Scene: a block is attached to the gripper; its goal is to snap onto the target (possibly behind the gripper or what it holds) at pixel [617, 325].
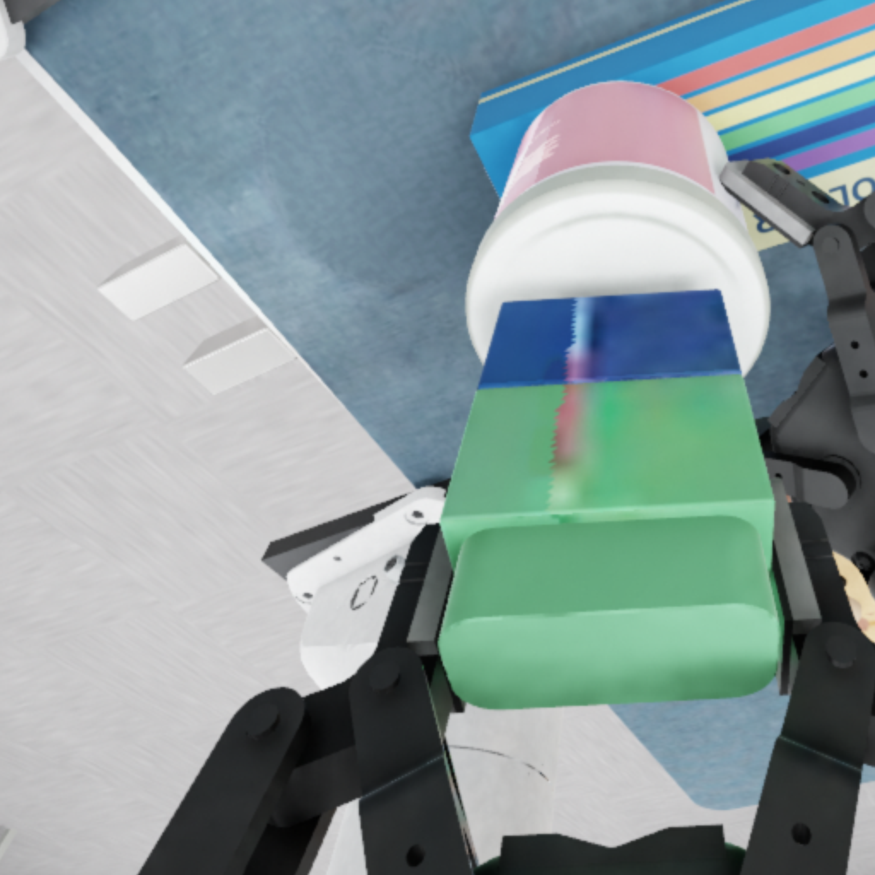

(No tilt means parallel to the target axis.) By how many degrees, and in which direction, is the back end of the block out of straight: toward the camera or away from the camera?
3°, toward the camera
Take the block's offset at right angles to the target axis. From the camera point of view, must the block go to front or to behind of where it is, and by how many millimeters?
To front, 9.1 mm
